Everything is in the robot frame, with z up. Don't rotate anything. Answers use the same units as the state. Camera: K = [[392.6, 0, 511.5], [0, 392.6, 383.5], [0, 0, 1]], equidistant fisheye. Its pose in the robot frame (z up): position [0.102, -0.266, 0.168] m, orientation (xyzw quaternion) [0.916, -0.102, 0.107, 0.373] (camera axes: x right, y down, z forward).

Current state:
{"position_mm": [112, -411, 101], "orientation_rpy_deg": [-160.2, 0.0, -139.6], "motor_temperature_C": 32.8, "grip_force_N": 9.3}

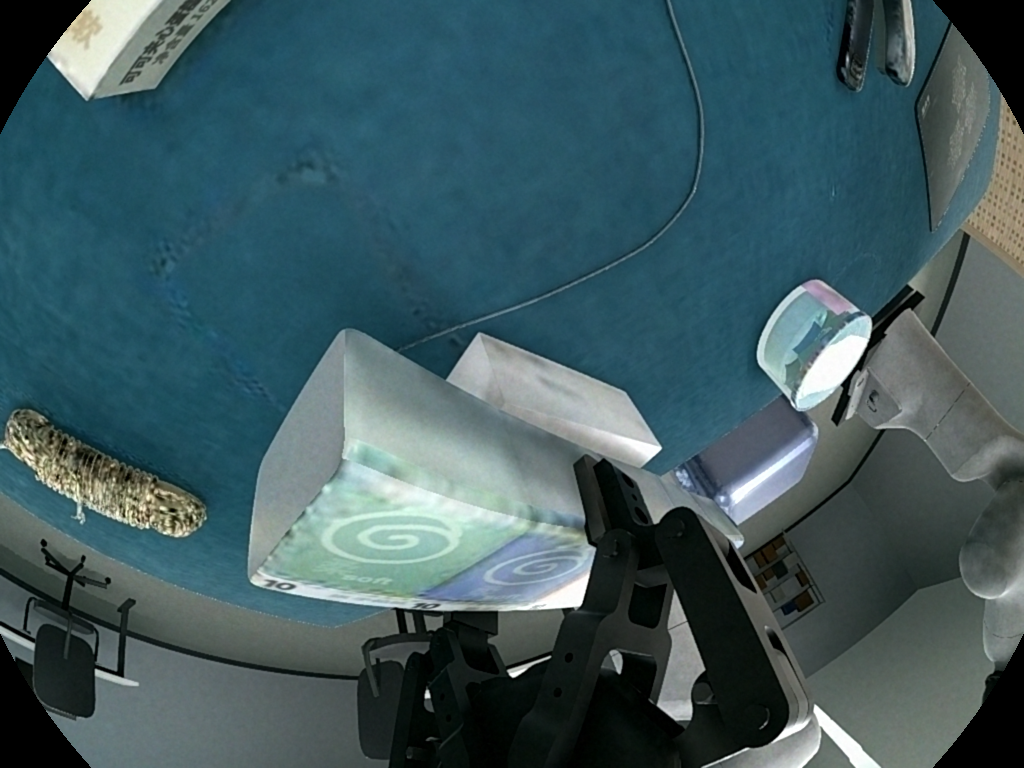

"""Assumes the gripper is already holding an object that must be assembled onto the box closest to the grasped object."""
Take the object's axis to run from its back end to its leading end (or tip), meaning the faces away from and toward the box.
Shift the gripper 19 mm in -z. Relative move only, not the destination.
[0, 0, -19]
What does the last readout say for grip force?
9.3 N
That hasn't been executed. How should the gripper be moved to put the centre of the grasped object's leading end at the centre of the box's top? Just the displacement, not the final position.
[7, -12, -27]
